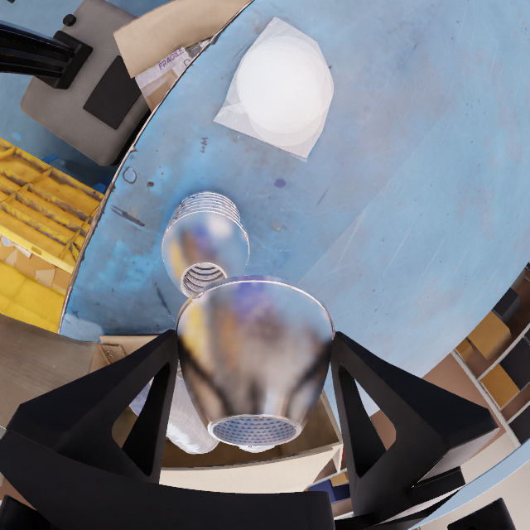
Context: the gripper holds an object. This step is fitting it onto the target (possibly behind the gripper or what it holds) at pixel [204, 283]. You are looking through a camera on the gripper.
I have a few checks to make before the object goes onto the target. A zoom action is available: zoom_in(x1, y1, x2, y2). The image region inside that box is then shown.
zoom_in(80, 130, 410, 460)
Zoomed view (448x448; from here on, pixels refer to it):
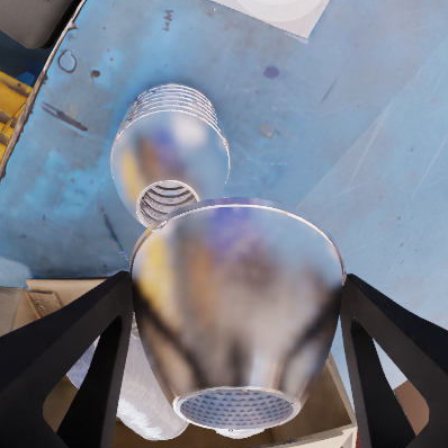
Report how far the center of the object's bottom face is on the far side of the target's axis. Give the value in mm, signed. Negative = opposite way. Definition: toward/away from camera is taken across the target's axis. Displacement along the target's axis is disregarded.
-10.0
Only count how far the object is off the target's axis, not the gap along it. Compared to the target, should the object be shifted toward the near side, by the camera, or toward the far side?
Toward the far side, 10.0 mm.
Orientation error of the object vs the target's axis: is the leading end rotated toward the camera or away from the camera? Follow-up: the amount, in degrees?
1.2 degrees toward
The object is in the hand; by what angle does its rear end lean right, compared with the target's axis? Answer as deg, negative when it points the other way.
-8.9
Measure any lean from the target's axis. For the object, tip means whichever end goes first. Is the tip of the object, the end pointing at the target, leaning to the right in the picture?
Yes
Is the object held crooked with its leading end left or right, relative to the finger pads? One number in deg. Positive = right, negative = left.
-0.1
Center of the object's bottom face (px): [237, 285]
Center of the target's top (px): [168, 208]
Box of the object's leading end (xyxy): [130, 196, 344, 342]
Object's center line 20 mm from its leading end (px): [236, 335]
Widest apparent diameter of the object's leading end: 214 px
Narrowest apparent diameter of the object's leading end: 145 px
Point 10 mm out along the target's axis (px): [168, 221]
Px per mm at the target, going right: 2.1
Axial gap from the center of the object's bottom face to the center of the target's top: 61.5 mm
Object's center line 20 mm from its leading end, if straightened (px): [247, 333]
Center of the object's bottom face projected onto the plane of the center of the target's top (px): [217, 187]
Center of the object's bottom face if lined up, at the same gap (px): [168, 310]
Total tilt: 9.0 degrees
